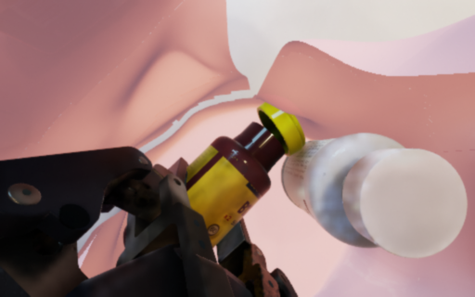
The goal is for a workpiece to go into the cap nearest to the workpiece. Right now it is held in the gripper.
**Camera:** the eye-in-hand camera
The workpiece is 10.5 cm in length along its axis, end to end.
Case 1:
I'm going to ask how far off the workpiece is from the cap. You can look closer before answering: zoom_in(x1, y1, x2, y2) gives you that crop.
zoom_in(150, 60, 330, 240)
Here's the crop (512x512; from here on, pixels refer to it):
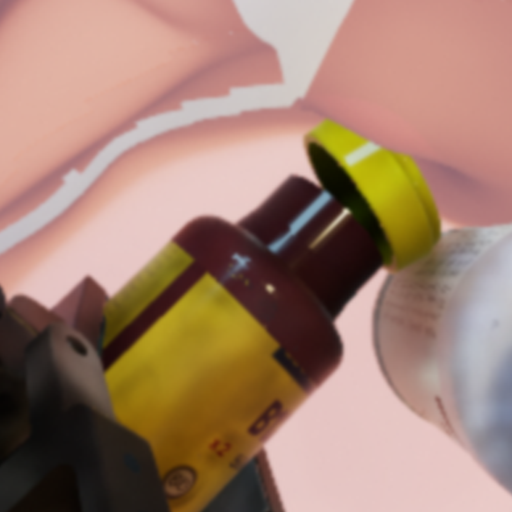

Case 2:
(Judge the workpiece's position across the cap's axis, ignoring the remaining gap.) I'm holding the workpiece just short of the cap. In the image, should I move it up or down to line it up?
up

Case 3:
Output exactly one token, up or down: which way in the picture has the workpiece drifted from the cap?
down

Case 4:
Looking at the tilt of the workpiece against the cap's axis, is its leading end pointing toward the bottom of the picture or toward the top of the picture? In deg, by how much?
Up, 12°

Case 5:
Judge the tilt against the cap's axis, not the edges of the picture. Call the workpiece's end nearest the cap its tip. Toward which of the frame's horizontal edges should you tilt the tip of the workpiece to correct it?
Toward the bottom edge

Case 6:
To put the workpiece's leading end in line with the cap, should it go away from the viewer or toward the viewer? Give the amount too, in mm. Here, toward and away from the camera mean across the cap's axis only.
Can't tell exactly from this view: probably between 7.0 mm toward and 6.0 mm away. A closer look or another angle would help.

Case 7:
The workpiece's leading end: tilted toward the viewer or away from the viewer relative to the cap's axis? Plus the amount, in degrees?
Away, 6°

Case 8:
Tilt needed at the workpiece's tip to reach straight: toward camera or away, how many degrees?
Toward, 6°
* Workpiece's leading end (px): [333, 222]
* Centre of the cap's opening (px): [348, 204]
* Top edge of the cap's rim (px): [308, 143]
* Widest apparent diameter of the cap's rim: 147 px
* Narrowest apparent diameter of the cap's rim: 30 px
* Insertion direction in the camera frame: [0.84, -0.54, 0.02]
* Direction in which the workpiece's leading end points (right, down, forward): [0.71, -0.70, 0.13]
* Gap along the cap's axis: 5.3 mm
